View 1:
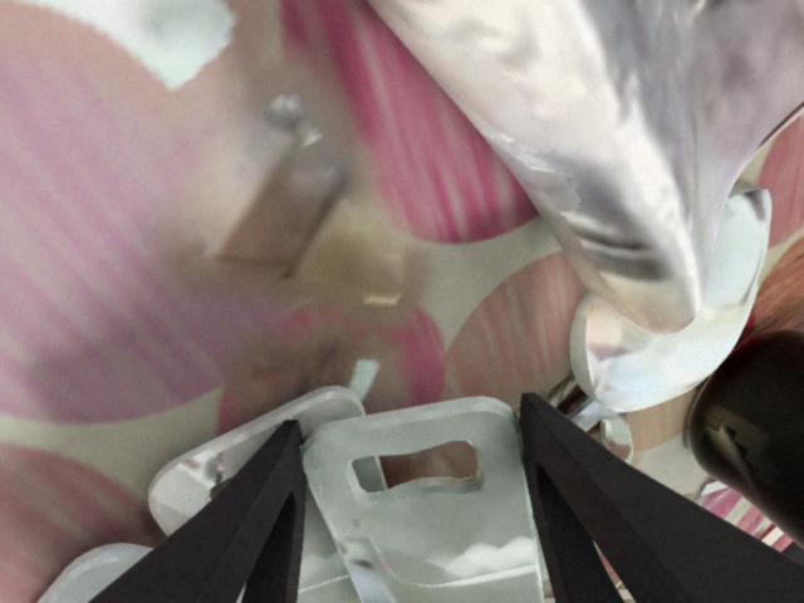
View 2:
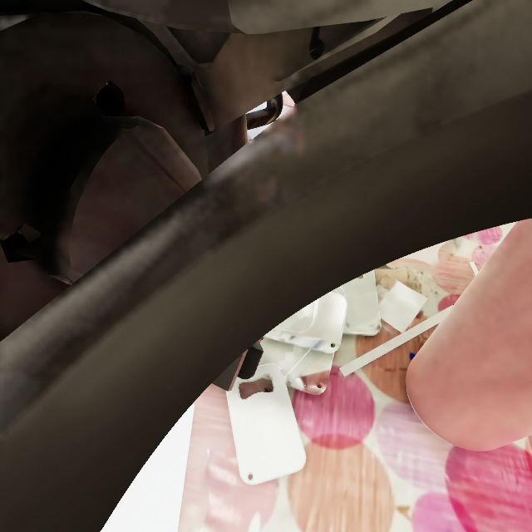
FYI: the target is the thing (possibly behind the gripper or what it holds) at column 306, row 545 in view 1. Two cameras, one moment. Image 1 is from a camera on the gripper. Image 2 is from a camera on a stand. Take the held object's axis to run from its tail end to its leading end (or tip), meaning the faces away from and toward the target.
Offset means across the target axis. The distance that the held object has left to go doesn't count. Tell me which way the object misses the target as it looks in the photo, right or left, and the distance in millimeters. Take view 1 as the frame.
Right, 29.2 millimeters

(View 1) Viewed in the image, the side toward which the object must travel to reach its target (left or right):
Left

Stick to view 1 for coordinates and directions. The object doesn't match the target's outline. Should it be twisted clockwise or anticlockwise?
clockwise

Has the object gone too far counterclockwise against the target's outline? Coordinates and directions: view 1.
Yes

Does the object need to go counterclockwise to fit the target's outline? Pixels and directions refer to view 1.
No

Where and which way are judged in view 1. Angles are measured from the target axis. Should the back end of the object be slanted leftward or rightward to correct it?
It should be slanted rightward.

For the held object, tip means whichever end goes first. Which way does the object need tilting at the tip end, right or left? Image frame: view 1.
Left

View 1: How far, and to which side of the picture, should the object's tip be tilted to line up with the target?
27° to the left
